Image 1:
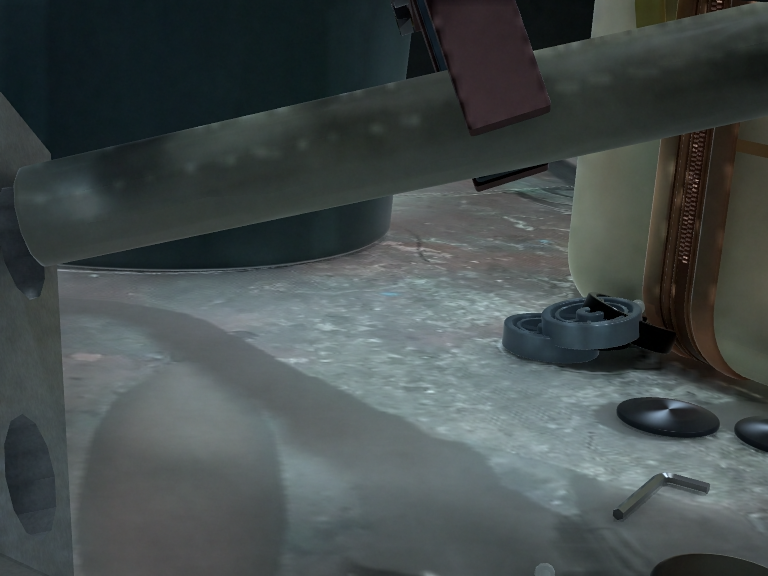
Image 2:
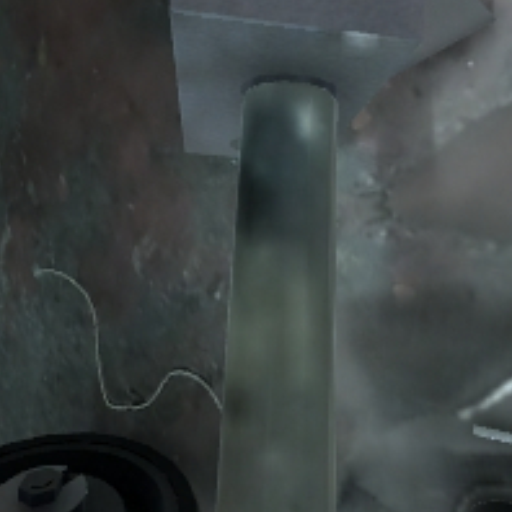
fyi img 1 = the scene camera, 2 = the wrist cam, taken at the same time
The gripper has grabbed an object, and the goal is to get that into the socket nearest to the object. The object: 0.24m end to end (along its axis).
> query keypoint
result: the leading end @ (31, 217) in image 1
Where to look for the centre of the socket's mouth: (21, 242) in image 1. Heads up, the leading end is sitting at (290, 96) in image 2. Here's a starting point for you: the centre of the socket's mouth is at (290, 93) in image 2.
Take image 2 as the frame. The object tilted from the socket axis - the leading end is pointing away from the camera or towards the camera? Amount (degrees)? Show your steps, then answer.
If it were straight, the object would be seen about 69° from end-on
It's seen about 69° from end-on
Its back end leans 69 - 69 = 0°
Answer: 0 deg
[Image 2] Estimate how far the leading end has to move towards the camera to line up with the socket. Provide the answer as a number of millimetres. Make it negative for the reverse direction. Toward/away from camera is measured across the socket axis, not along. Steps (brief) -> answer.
Image 2: leading end at (290, 96), socket at (290, 93)
Image 1: leading end at (31, 217), socket at (21, 242)
Let g be the gap along the axis, d the offset away from image 2's camera, and s the offset to the right in image 2
s ≈ 0.0 mm
In image 2 it looks 0.9 mm out along the axis: 0.93 g + 0.36 d = 0.9
In image 1 it looks -6.0 mm across the axis (down is positive): 0.93 d + 0.38 s = -6.0
Solving: g = 3.5 mm, d = -6.5 mm
Answer: -6.5
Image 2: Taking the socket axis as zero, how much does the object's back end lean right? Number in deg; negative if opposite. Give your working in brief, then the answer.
Leading end at (290, 96)
50 mm back along its center line: (279, 269)
If it were straight, that would be at (279, 269)
The difference has a component of 0.3 px left
At about 3.68 px/mm, that's 0.3 / 3.68 = 0.1 mm
Its back end leans asin(0.1 / 50) = 0° that way
Answer: 0
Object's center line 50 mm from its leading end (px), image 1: (211, 178)
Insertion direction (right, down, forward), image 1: [-0.98, 0.21, 0.08]
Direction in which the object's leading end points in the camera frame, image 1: [-0.98, 0.21, 0.08]
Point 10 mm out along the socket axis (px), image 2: (288, 124)
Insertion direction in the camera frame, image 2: [0.06, -0.96, 0.26]
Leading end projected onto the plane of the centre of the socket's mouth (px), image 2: (290, 85)
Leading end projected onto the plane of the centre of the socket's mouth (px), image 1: (19, 220)
